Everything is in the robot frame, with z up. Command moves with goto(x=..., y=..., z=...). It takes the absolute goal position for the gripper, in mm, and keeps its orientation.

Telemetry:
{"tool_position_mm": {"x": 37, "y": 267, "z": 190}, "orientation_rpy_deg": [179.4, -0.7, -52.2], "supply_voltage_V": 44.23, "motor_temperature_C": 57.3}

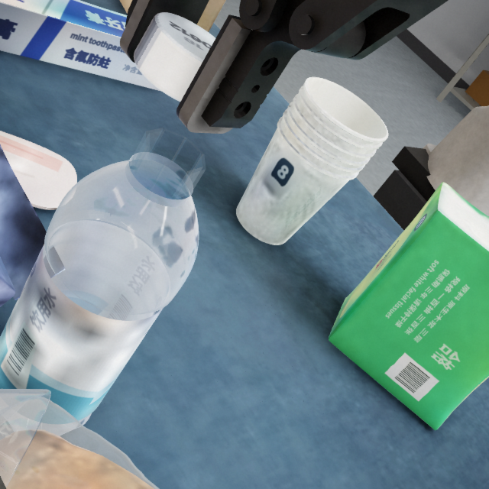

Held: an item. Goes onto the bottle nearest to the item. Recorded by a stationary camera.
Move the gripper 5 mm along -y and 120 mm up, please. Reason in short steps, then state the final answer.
Now at {"x": 37, "y": 267, "z": 190}
Move by {"x": 0, "y": -5, "z": 120}
x: 37 + 0 = 37
y: 267 - 5 = 262
z: 190 + 120 = 310
Final answer: goto(x=37, y=262, z=310)
